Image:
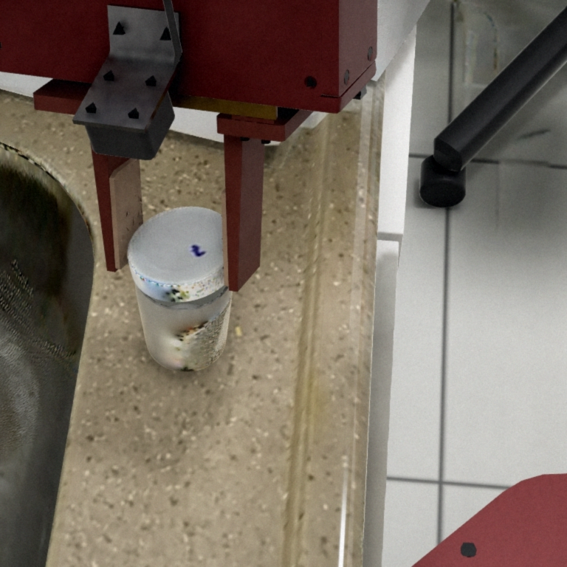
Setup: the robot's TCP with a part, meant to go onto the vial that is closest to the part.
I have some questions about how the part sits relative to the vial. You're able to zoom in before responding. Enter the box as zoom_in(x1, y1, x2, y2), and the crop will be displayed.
zoom_in(80, 180, 280, 380)
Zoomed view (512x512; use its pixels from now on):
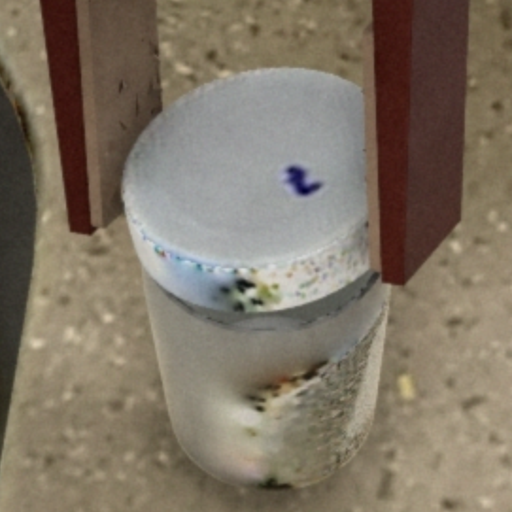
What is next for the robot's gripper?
Swing the part's tail end 9 degrees right and 10 degrees toward the camera, pivoting on its bottom. Move the part 0.8 mm left and 0.7 mm away from the camera. Then slide it straight on.
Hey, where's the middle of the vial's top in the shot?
(266, 226)
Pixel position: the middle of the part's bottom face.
(271, 209)
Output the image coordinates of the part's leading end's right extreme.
(410, 189)
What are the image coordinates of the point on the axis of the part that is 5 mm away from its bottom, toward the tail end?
(265, 186)
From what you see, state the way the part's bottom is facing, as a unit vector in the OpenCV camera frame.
[0.14, 0.68, 0.72]
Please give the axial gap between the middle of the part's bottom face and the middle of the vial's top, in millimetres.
5.4
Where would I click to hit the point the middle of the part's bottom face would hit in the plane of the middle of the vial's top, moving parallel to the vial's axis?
(271, 230)
